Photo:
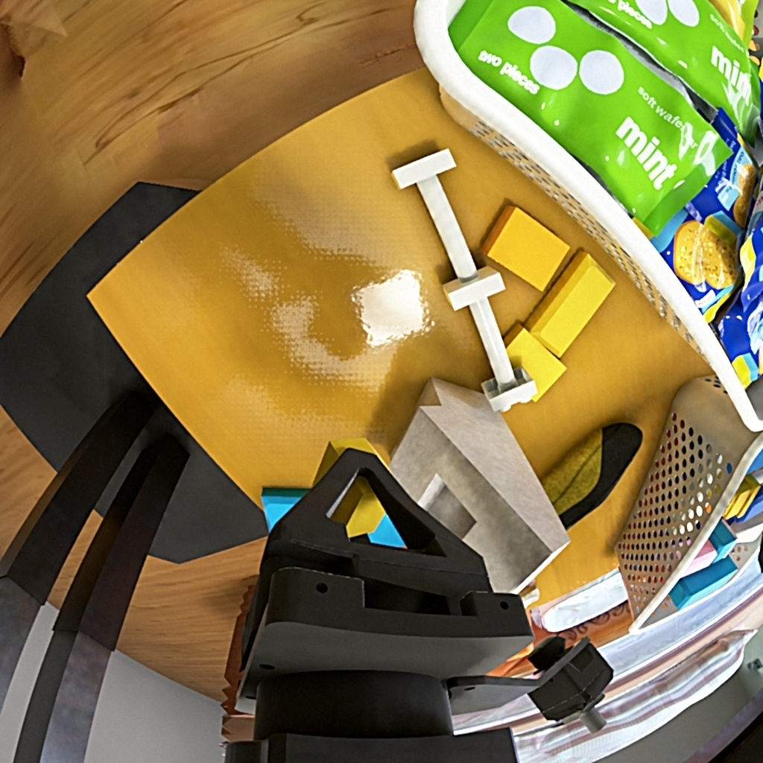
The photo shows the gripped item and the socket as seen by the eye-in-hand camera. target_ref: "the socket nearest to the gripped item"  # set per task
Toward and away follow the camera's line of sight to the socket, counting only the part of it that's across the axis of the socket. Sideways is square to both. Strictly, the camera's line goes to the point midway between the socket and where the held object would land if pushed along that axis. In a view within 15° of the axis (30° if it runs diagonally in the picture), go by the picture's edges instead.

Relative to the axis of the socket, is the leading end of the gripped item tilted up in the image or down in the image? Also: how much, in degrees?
0 deg
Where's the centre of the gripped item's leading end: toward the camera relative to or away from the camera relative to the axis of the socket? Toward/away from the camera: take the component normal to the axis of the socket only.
away
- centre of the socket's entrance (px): (440, 518)
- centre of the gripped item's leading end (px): (377, 484)
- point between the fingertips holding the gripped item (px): (349, 478)
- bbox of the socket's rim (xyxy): [409, 473, 476, 562]
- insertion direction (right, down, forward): [0.79, 0.03, 0.61]
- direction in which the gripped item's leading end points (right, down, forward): [0.79, 0.02, 0.61]
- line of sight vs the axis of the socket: 46 deg
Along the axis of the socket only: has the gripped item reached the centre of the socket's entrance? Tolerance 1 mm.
no
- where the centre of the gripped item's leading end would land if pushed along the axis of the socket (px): (427, 475)
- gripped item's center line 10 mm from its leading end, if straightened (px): (360, 487)
